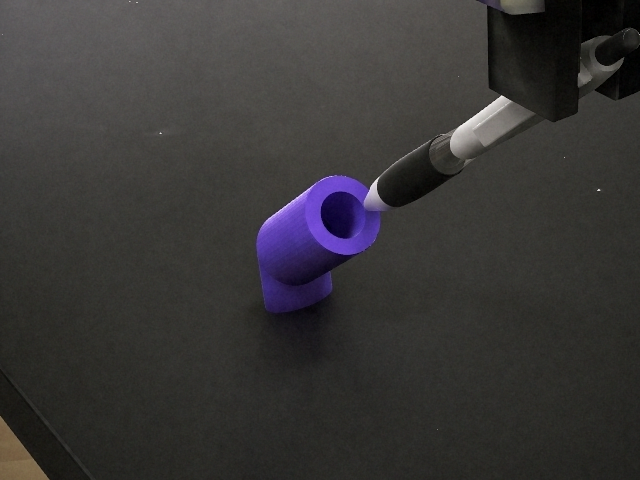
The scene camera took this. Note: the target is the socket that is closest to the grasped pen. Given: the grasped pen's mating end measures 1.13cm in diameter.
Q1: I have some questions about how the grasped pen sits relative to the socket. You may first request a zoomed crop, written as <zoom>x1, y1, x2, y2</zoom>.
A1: <zoom>300, 130, 480, 310</zoom>
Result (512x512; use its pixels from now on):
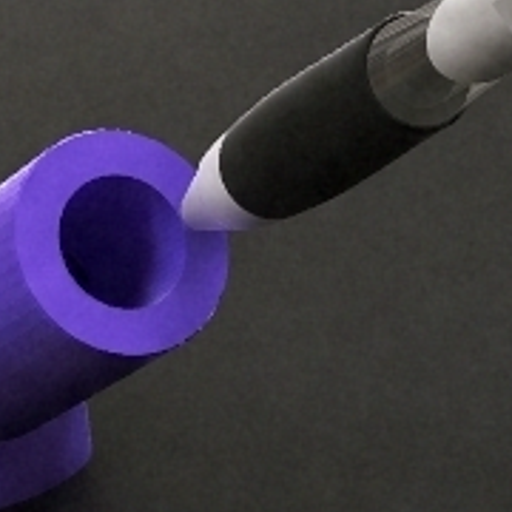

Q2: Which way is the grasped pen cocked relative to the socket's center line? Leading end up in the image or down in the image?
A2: up

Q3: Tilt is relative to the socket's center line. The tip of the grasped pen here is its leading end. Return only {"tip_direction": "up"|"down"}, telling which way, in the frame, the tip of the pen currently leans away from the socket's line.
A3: {"tip_direction": "up"}
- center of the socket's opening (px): (122, 241)
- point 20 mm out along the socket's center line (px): (205, 187)
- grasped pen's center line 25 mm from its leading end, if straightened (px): (305, 142)
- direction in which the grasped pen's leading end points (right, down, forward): [-0.33, 0.21, 0.92]
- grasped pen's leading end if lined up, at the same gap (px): (123, 241)
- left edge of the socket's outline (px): (58, 234)

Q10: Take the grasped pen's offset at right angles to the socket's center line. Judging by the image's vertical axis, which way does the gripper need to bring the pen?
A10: Down

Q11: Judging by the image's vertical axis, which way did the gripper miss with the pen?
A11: Up
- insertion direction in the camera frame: [-0.38, 0.24, 0.89]
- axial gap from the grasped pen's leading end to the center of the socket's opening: 0.2 mm
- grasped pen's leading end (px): (198, 211)
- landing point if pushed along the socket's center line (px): (197, 212)

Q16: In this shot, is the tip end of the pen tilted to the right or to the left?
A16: It's tilted to the right.
